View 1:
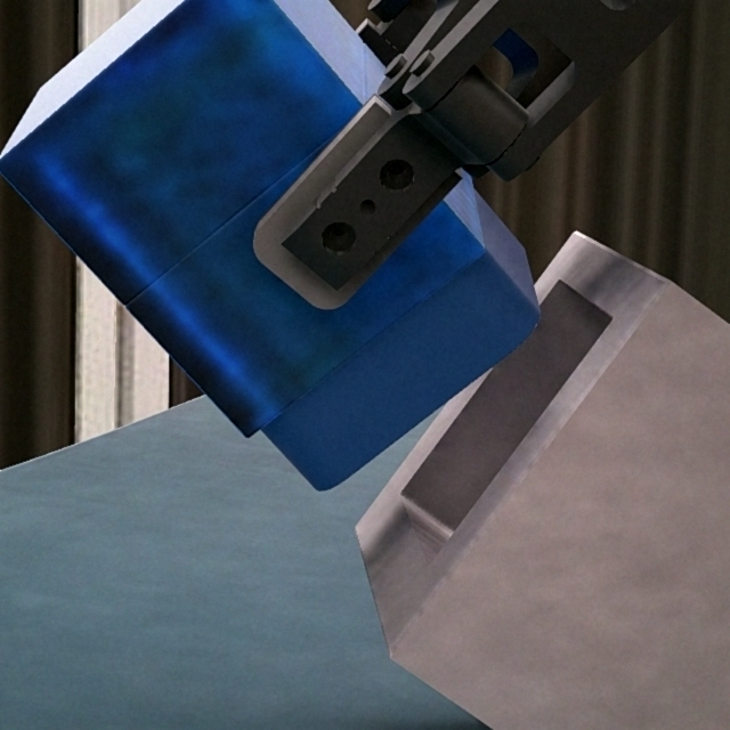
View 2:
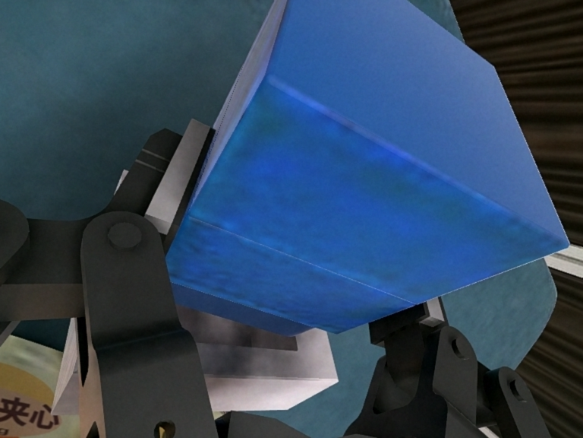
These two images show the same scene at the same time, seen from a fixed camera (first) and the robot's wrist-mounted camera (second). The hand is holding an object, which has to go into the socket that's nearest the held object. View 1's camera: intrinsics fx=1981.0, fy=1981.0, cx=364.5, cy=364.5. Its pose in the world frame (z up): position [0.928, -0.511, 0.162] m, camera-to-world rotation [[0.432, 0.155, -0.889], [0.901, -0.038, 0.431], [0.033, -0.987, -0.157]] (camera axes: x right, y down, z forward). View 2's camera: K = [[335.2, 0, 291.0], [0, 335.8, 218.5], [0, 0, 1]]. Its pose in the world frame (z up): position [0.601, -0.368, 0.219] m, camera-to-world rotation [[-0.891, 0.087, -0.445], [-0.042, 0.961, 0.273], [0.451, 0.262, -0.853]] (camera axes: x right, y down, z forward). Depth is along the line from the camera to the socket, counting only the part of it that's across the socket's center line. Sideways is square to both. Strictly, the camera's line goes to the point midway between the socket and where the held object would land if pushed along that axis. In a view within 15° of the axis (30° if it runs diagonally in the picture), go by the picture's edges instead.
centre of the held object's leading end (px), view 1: [425, 365]
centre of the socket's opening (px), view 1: [498, 412]
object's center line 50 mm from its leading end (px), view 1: [272, 192]
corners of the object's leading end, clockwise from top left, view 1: [321, 396], [522, 238], [547, 329], [316, 507]
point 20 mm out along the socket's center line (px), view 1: [424, 359]
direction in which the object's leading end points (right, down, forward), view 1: [0.64, 0.72, 0.28]
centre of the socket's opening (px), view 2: [226, 276]
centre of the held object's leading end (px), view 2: [247, 250]
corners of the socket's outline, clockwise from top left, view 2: [158, 204], [278, 239], [298, 351], [141, 337]
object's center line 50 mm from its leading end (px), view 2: [312, 185]
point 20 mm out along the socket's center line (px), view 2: [248, 250]
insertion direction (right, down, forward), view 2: [-0.56, 0.62, 0.56]
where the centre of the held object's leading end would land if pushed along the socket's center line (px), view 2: [227, 274]
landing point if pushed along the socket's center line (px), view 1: [495, 416]
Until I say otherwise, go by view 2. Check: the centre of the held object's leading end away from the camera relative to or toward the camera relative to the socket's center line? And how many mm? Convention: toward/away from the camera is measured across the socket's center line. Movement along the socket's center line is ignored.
away, 1 mm
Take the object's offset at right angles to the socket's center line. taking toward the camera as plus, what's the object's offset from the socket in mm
-1 mm
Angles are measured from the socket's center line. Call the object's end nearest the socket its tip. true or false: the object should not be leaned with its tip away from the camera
true
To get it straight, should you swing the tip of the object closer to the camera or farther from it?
closer
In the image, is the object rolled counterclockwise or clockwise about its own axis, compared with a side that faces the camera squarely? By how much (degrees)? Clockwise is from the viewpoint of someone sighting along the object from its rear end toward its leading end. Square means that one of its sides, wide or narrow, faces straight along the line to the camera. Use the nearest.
counterclockwise, 28°
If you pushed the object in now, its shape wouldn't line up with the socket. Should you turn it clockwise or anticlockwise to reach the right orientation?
Turn it anticlockwise.
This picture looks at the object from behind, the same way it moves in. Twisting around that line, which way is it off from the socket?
Clockwise.
